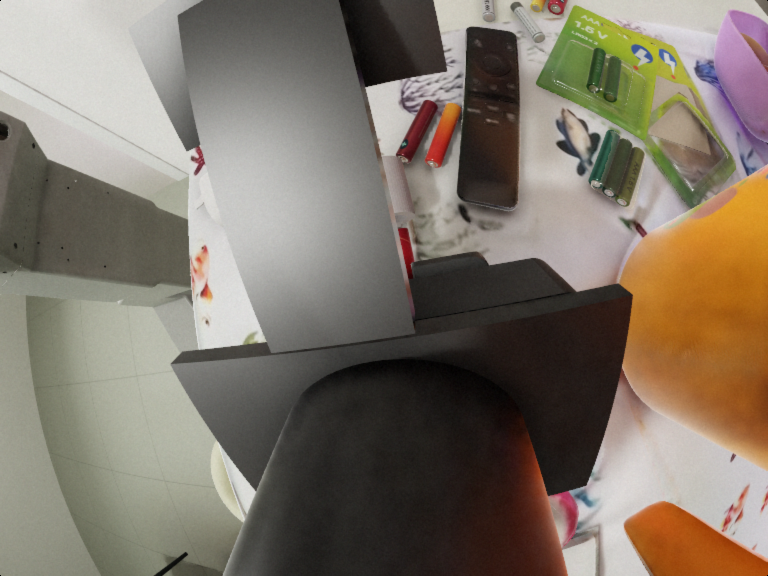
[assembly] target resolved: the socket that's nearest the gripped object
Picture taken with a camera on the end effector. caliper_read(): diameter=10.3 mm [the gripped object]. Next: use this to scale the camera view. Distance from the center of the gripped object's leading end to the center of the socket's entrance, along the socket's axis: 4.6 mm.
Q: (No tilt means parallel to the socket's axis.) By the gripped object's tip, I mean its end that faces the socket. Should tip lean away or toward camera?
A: away
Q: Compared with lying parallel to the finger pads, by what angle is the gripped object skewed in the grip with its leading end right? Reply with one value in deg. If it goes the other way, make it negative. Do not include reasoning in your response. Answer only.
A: -1
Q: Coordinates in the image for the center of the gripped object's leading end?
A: (397, 227)
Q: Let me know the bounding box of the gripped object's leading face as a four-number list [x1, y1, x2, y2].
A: [388, 225, 407, 229]
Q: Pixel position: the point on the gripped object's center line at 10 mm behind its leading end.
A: (401, 247)
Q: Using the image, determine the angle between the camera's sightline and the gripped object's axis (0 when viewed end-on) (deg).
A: 83°
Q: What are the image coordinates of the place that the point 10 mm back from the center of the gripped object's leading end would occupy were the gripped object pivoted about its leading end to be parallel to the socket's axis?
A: (401, 246)
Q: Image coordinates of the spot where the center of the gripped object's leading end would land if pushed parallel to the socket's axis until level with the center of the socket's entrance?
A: (395, 219)
